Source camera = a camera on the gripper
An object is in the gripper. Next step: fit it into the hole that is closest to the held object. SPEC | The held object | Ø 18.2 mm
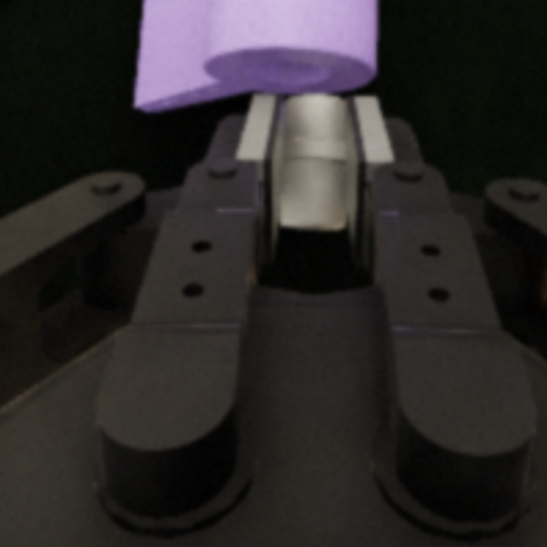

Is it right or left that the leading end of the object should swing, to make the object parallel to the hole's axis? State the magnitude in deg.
Left, 0.2°
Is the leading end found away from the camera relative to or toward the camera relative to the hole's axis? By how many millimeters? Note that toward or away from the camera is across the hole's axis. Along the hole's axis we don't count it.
Can't tell exactly from this view: probably between 2 mm toward and 9 mm away. I'd look again from closer, or from another side.
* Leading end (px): (316, 101)
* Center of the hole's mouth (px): (289, 73)
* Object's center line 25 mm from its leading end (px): (313, 206)
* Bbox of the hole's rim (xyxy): [248, 61, 330, 84]
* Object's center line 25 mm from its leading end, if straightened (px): (313, 206)
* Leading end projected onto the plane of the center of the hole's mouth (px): (317, 76)
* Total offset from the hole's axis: 7 mm
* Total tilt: 0.8°
